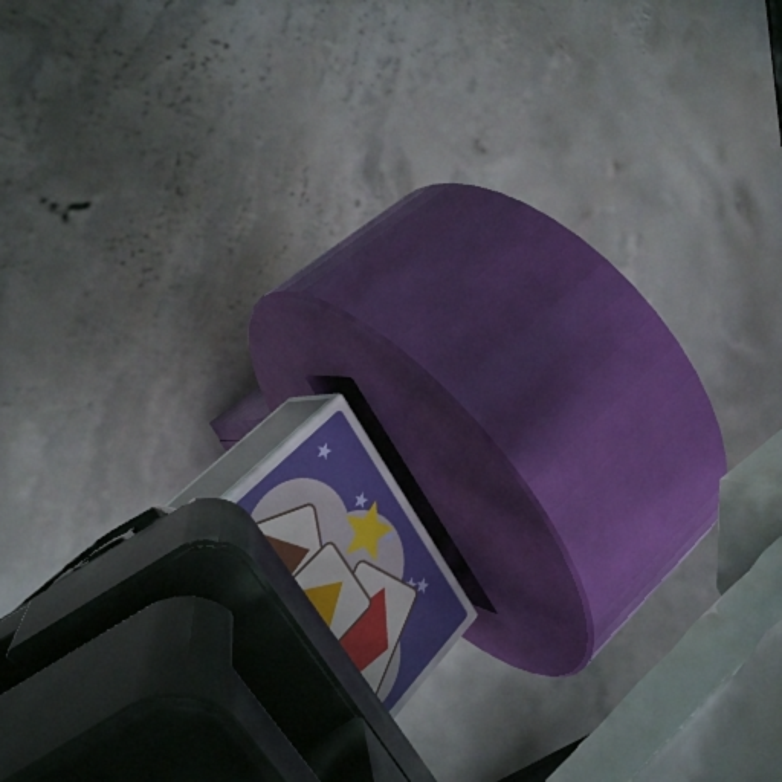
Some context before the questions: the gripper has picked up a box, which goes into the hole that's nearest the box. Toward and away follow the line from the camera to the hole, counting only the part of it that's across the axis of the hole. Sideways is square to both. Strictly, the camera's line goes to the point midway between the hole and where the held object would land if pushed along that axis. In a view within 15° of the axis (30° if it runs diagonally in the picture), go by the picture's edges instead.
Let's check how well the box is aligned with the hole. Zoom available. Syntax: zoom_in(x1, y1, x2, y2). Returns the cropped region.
zoom_in(150, 250, 620, 720)
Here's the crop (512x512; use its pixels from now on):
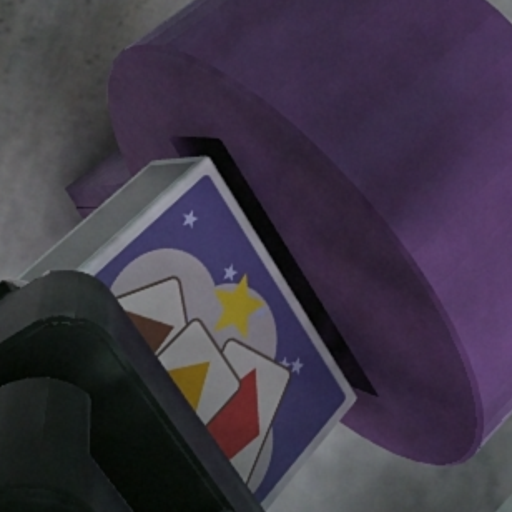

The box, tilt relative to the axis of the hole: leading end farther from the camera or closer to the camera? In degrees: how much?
Farther, 8 degrees

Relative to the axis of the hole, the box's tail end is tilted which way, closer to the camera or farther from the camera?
Closer

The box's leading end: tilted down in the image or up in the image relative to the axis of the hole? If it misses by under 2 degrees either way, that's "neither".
Up

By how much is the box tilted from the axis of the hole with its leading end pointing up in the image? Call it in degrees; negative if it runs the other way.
4

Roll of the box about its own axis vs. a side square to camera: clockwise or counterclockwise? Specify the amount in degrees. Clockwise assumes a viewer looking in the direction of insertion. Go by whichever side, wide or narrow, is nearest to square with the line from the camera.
Clockwise, 28 degrees

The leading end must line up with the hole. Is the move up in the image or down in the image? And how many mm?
Down, 0.1 mm

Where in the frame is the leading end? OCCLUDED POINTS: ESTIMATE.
[258, 278]

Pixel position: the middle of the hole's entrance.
[273, 266]

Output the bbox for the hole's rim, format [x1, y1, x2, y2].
[166, 135, 379, 397]

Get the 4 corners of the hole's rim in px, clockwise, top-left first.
[166, 135], [220, 138], [379, 397], [316, 372]

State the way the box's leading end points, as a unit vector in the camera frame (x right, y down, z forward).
[0.63, -0.58, 0.52]

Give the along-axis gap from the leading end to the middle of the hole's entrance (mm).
3.8 mm

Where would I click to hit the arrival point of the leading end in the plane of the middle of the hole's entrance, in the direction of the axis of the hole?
[273, 265]
